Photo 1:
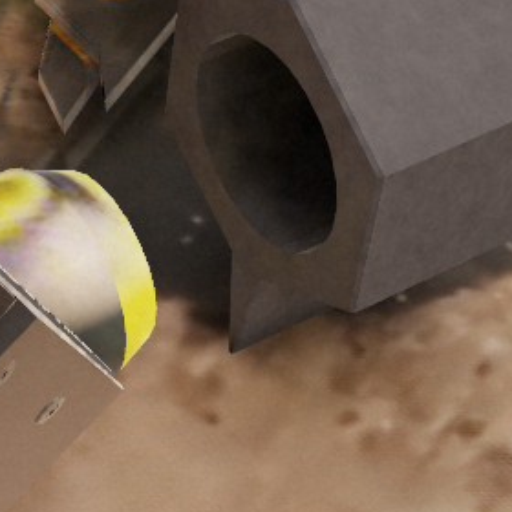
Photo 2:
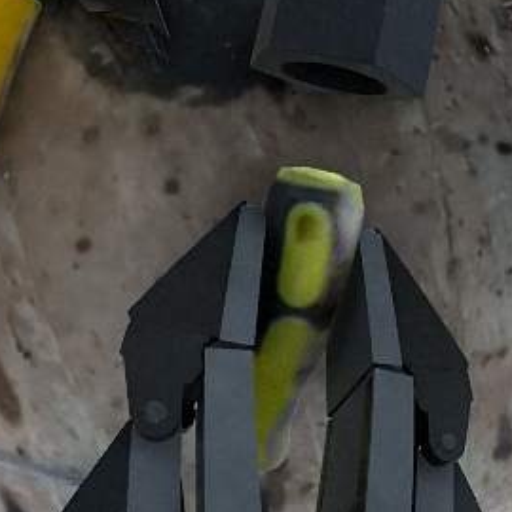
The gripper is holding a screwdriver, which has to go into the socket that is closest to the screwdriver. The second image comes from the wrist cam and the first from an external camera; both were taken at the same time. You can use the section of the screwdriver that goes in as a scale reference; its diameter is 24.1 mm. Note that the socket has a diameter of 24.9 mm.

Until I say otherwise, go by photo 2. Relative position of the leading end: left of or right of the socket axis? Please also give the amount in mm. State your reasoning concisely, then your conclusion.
Leading end at (322, 170), socket at (333, 79)
Gap along the axis ≈ 21.0 mm
Pushed straight in, it lands at (340, 84)
Its miss has a component of 7.6 px right
Scale that way ≈ 4.41 px/mm
Offset = 7.6 / 4.41 = 1.7 mm
Answer: 1.7 mm right
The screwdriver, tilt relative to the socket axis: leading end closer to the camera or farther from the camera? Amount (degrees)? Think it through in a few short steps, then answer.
Leading end at (322, 170)
50 mm back along its center line: (278, 360)
If it were straight, that would be at (278, 362)
The difference has a component of 2.2 px farther from the camera
At about 1.7 px/mm, that's 2.2 / 1.7 = 1.3 mm
Its tail end leans asin(1.3 / 50) = 1° that way, so its leading end points closer to the camera
Answer: 1° closer
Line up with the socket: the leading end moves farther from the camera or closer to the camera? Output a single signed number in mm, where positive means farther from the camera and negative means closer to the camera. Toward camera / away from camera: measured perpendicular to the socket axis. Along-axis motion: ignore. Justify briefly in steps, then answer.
Photo 2: leading end at (322, 170), socket at (333, 79)
Photo 1: leading end at (114, 251), socket at (264, 145)
Let g be the gap along the axis, d the offset away from photo 2's camera, and s the offset to the right in photo 2
s ≈ 1.7 mm
In photo 2 it looks 21.3 mm out along the axis: 0.97 g + 0.22 d = 21.3
In photo 1 it looks 4.2 mm across the axis (down is positive): 0.85 d + 0.53 s = 4.2
Solving: g = 21.1 mm, d = 3.9 mm
Answer: -3.9
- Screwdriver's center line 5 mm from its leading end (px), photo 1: (74, 270)
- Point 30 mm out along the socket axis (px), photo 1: (26, 243)
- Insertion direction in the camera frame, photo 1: [0.77, -0.39, 0.50]
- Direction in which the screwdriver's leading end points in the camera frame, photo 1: [0.77, -0.41, 0.49]
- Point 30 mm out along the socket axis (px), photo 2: (306, 207)
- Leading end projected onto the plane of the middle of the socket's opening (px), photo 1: (277, 182)
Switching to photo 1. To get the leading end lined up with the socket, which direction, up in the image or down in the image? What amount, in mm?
4.2 mm up
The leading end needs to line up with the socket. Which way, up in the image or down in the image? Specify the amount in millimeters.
4.2 mm up
